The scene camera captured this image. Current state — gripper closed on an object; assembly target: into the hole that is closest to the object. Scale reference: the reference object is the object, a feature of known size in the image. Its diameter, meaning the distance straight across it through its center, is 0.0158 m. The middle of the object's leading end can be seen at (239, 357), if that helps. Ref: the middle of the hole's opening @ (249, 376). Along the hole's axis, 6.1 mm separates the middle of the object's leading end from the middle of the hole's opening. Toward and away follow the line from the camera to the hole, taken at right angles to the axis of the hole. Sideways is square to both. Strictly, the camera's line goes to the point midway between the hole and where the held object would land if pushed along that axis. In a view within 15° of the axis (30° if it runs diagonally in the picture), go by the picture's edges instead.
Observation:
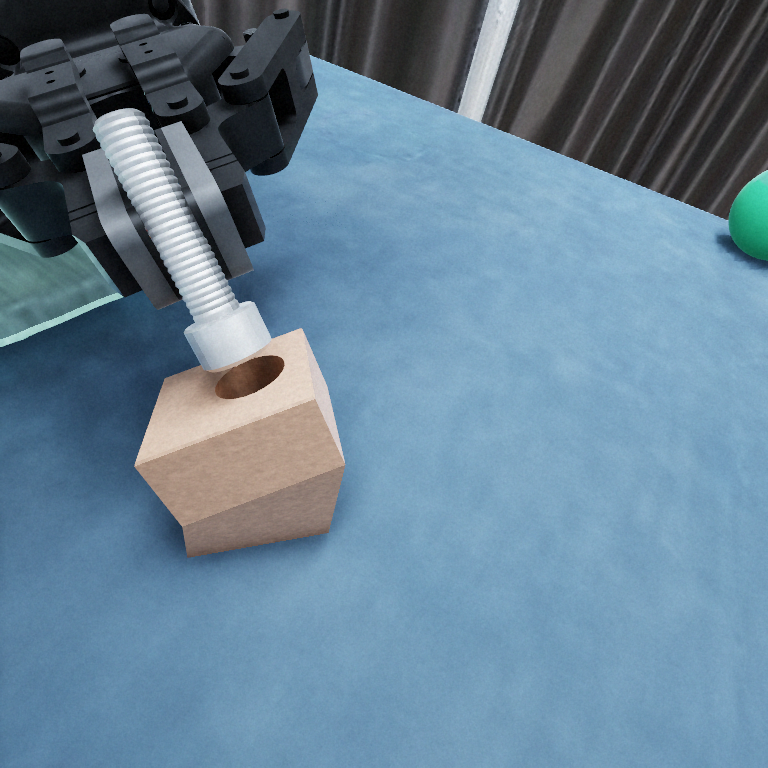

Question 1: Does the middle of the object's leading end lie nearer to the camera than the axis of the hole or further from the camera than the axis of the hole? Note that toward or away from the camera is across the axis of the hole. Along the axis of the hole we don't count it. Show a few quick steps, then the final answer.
Leading end at (239, 357), hole at (249, 376)
Gap along the axis ≈ 6.1 mm
Pushed straight in, it lands at (251, 379)
Its miss has a component of 3.6 px nearer to the camera
Scale that way ≈ 1.92 px/mm
Offset = 3.6 / 1.92 = 1.9 mm
Answer: Nearer
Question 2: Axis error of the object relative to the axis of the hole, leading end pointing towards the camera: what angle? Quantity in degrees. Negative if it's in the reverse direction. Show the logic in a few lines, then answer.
If it were straight, the object would be seen about 67° from end-on
It's seen about 79° from end-on
Its back end leans 79 - 67 = 12° further from the camera, so its leading end points nearer to the camera
Answer: 12
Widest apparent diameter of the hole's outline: 76 px
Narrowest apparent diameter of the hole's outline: 32 px
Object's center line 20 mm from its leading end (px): (195, 270)
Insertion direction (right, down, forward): [0.28, 0.80, 0.54]
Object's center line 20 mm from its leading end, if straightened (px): (195, 273)
